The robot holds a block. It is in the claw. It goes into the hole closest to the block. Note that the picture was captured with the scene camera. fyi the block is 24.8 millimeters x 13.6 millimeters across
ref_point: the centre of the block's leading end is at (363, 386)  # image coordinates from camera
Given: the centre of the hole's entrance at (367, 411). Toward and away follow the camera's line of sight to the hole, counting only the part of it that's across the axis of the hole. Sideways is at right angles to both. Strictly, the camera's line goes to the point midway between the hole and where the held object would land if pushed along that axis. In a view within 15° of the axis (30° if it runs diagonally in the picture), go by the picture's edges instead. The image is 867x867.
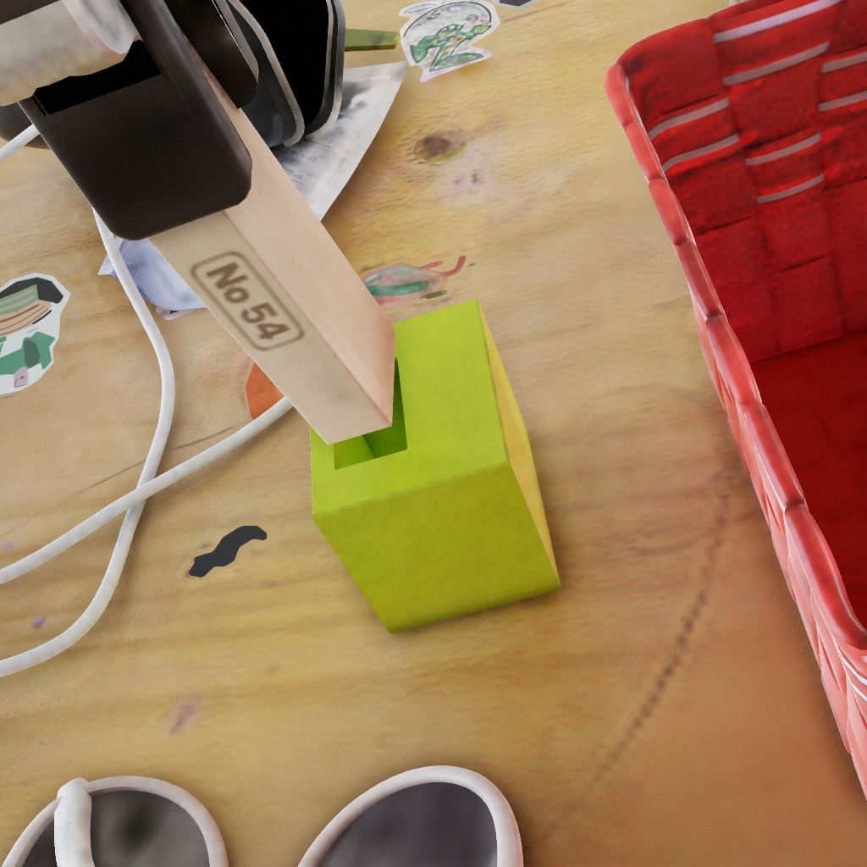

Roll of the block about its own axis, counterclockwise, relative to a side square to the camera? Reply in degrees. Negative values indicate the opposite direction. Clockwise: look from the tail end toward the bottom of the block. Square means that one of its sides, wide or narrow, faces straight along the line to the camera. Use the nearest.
-30.0
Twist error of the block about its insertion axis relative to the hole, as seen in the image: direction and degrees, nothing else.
clockwise 7.0°
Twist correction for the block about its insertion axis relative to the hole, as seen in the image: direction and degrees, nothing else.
counterclockwise 7.0°
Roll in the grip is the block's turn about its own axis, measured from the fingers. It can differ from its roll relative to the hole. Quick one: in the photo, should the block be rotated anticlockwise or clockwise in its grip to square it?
It should be rotated anticlockwise in its grip.
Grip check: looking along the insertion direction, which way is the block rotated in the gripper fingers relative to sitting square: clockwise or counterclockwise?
Clockwise
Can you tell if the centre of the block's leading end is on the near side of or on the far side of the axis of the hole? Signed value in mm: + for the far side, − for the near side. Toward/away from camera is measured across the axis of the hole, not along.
-6.4
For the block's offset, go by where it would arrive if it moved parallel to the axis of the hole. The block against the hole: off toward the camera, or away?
toward the camera
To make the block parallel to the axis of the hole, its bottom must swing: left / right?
Left
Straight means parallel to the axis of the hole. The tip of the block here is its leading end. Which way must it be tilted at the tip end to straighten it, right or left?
left
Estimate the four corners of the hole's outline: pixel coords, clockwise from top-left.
(330, 376), (397, 356), (407, 449), (334, 470)
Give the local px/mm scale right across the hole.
4.9
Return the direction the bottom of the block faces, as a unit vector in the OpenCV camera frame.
[0.42, 0.57, 0.70]
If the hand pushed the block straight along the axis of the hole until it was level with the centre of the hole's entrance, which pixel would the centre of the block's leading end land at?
(384, 427)
